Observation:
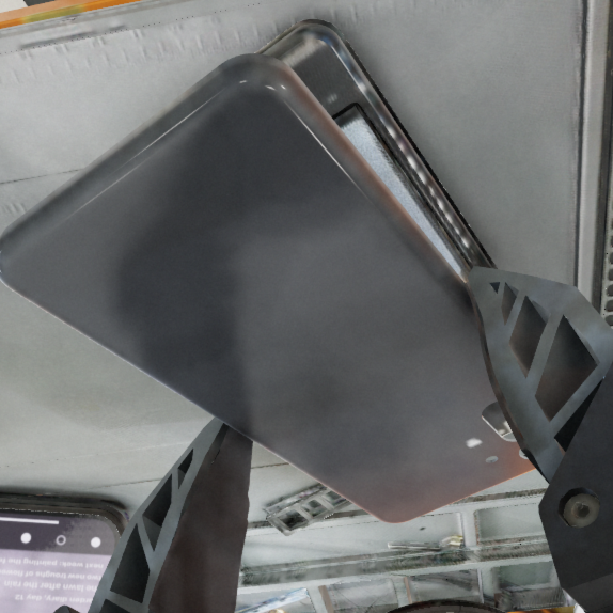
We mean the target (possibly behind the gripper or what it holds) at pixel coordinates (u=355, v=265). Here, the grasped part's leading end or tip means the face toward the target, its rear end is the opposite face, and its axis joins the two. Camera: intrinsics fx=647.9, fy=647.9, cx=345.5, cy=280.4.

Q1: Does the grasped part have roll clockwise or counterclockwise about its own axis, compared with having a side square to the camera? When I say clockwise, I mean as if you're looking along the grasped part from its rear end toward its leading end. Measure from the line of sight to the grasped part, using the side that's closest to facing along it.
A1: counterclockwise

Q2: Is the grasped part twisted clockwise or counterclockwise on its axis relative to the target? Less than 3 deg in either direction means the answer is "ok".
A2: ok

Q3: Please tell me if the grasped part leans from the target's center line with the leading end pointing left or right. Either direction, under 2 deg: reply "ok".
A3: left

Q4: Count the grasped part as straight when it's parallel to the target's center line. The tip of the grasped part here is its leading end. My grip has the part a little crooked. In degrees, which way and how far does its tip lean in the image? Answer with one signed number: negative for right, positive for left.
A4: 5°

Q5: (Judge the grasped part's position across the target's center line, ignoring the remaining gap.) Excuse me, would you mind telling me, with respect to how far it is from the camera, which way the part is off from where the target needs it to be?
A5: Too far from the camera

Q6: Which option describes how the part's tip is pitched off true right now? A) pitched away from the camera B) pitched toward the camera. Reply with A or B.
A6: B

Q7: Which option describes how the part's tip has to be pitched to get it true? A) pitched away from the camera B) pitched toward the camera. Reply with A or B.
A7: A

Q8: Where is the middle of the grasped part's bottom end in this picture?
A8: [349, 359]

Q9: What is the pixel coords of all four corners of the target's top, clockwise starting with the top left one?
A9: [200, 216], [359, 111], [496, 309], [353, 380]

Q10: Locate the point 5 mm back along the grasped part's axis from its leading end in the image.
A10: [351, 374]

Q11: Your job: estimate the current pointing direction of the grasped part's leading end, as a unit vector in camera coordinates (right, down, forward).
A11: [-0.11, -0.69, 0.72]

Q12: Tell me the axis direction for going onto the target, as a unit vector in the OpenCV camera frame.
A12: [-0.01, -0.58, 0.82]

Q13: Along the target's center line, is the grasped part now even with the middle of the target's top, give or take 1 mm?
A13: no

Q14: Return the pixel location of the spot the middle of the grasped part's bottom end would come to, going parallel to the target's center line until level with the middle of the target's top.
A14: [347, 285]
